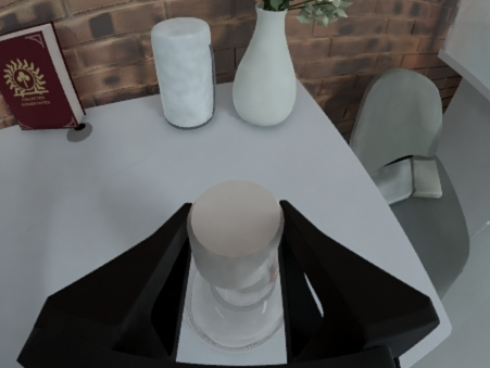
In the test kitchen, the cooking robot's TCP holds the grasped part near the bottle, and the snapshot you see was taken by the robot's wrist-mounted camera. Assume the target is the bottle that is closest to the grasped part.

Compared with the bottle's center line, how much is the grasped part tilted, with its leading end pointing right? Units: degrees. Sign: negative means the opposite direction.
+1

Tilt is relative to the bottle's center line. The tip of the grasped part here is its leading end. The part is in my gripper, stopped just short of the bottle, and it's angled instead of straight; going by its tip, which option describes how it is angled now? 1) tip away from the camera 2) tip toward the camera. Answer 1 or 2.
2

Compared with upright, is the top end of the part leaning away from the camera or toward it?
away

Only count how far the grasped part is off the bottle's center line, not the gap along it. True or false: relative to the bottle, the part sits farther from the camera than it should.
True

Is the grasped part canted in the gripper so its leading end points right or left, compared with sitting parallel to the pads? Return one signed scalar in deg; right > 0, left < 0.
0

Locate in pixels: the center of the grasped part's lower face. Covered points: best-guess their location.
x=234, y=250

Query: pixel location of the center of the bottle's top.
x=246, y=264

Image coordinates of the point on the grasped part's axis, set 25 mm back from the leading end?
x=235, y=221

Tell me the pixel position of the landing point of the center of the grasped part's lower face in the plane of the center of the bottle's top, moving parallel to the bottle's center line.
x=233, y=257

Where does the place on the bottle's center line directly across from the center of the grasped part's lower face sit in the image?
x=247, y=257
